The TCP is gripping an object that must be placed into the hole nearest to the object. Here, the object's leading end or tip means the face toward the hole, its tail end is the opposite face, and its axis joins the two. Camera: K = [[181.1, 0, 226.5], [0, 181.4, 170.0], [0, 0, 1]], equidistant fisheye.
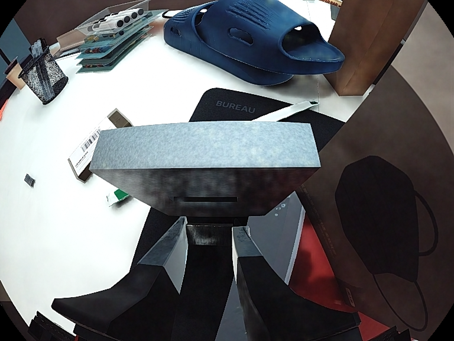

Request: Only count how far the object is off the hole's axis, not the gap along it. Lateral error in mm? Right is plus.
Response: 2.9 mm
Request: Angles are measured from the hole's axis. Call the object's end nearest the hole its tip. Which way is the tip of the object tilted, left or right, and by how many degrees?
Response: Left, 2 degrees
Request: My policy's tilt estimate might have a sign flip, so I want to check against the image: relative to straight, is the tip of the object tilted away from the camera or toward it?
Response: The tip is tilted toward the camera.
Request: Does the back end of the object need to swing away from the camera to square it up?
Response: No
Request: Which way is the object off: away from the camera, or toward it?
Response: away
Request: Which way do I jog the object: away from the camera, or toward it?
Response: toward
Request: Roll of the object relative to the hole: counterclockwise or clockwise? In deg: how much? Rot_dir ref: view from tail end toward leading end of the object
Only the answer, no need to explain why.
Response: 1° counterclockwise
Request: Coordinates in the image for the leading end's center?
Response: (208, 224)
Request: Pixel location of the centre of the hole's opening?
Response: (203, 199)
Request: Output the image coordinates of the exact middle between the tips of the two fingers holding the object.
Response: (208, 226)
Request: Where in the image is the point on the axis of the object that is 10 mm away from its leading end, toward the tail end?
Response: (208, 240)
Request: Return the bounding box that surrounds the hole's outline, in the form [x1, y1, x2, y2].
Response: [167, 196, 238, 201]
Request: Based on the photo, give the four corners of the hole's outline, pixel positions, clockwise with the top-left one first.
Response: (167, 196), (238, 196), (237, 201), (173, 201)
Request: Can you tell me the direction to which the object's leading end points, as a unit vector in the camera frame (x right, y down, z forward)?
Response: [-0.01, -1.00, 0.05]
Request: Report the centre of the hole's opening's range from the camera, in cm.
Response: 9.1 cm
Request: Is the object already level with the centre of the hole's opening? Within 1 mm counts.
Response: No
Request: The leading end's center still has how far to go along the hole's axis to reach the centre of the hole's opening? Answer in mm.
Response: 10.2 mm
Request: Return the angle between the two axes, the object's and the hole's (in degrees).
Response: 20
